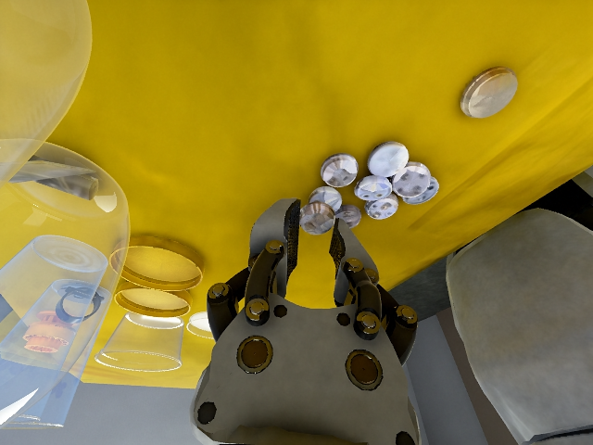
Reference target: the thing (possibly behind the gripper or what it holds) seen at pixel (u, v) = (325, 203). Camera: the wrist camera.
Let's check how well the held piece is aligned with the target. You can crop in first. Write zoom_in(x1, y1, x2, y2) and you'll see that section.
zoom_in(270, 140, 380, 250)
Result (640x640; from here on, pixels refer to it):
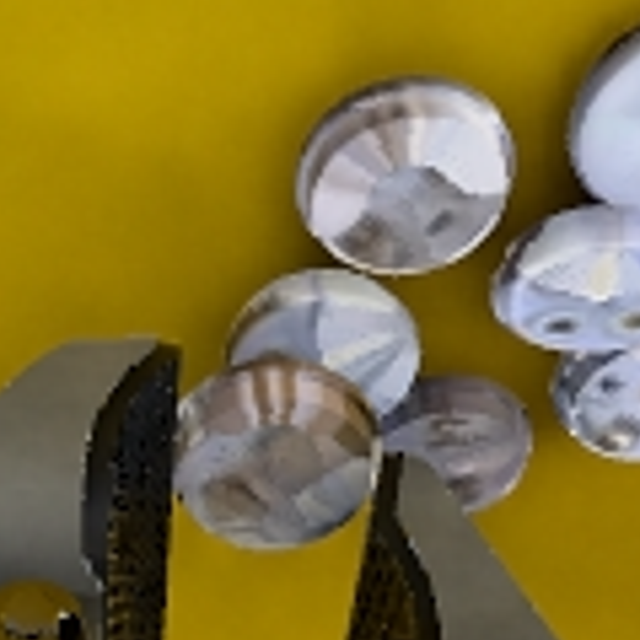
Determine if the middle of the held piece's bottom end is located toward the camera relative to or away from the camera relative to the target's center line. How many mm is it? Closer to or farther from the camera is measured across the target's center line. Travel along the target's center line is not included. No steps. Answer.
Toward, 6.0 mm
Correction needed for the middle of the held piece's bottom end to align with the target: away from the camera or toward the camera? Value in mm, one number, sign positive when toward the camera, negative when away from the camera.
-6.0
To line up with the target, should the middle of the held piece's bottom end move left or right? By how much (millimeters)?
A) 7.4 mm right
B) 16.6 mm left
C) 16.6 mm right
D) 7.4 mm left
A
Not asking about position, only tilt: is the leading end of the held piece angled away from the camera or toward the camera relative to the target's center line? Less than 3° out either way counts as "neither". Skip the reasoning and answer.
Away
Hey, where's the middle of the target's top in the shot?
(322, 368)
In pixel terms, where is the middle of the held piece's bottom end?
(271, 443)
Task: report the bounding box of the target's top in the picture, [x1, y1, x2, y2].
[224, 294, 421, 435]
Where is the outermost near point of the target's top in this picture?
(314, 293)
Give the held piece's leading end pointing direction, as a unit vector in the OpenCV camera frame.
[-0.01, -0.63, 0.78]
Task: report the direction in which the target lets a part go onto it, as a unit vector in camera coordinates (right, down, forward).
[-0.02, -0.74, 0.67]
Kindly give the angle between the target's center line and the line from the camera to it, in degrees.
44°
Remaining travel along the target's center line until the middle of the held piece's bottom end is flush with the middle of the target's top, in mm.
18.0 mm
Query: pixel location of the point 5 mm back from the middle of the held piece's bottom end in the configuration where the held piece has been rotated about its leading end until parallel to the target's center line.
(275, 474)
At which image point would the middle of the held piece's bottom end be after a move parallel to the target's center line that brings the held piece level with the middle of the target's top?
(261, 342)
